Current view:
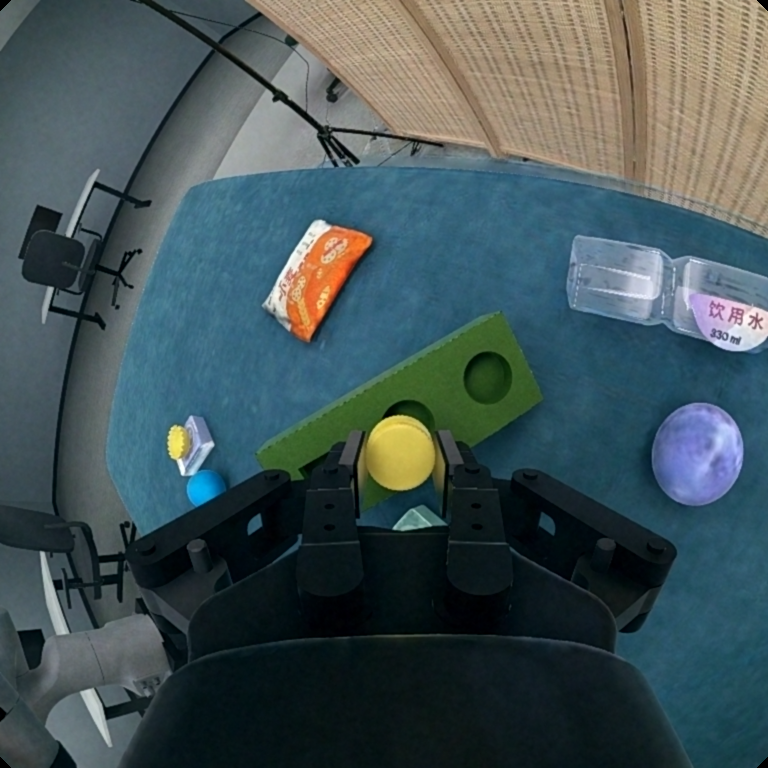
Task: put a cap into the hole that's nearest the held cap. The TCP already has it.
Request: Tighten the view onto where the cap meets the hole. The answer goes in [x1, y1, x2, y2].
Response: [330, 360, 490, 520]
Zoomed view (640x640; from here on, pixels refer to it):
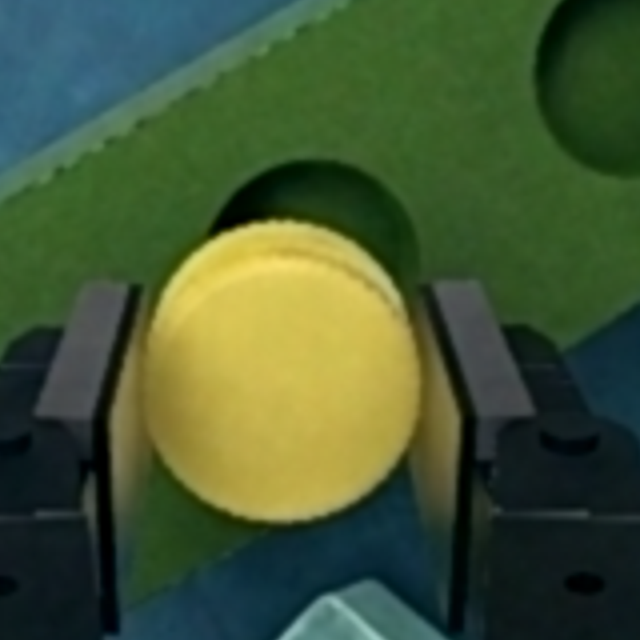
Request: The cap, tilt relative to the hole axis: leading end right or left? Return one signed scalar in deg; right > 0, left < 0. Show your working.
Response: Leading end at (280, 347)
10 mm back along its center line: (281, 369)
If it were straight, that would be at (294, 370)
The difference has a component of 13.3 px left
At about 9.03 px/mm, that's 13.3 / 9.03 = 1.5 mm
Its tail end leans asin(1.5 / 10) = 9° that way, so its leading end points right
Final answer: 9
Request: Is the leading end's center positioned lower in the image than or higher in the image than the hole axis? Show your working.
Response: Leading end at (280, 347), hole at (312, 269)
Gap along the axis ≈ 34.1 mm
Pushed straight in, it lands at (243, 287)
Its miss has a component of 16.6 px down in the image
Scale that way ≈ 7.04 px/mm
Offset = 16.6 / 7.04 = 2.4 mm
Final answer: lower
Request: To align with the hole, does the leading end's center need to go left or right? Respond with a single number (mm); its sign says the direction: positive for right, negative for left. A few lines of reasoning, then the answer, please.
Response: Leading end at (280, 347), hole at (312, 269)
Gap along the axis ≈ 34.1 mm
Pushed straight in, it lands at (243, 287)
Its miss has a component of 68.6 px left
Scale that way ≈ 7.12 px/mm
Offset = 68.6 / 7.12 = 9.6 mm
Final answer: 9.6
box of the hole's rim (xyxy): [201, 158, 420, 375]
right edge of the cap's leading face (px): (409, 347)
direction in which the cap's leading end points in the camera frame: [0.04, -0.07, 1.00]
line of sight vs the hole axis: 15°
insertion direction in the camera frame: [-0.11, -0.08, 0.99]
